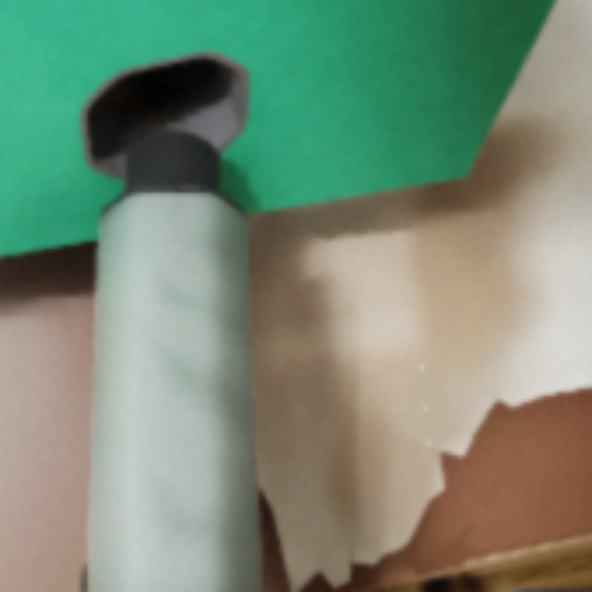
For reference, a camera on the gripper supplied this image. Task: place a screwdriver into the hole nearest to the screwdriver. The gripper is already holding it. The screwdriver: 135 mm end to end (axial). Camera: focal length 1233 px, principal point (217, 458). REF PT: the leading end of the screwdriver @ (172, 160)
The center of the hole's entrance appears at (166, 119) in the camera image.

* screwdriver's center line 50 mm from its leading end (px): (175, 544)
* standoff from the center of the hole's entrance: 0.0014 m
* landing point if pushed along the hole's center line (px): (169, 150)
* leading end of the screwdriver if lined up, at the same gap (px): (169, 129)
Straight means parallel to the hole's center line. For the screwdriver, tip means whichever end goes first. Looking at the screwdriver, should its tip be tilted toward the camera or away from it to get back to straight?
toward
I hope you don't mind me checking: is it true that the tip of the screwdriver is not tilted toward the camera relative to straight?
Yes
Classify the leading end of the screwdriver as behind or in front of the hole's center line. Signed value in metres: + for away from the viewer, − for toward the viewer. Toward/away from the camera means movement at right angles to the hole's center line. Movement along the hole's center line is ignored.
+0.0056
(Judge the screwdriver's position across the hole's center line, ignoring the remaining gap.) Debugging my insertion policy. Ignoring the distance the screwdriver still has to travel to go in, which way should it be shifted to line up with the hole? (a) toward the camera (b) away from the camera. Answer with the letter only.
a
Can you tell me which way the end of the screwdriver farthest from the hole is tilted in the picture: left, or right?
Left
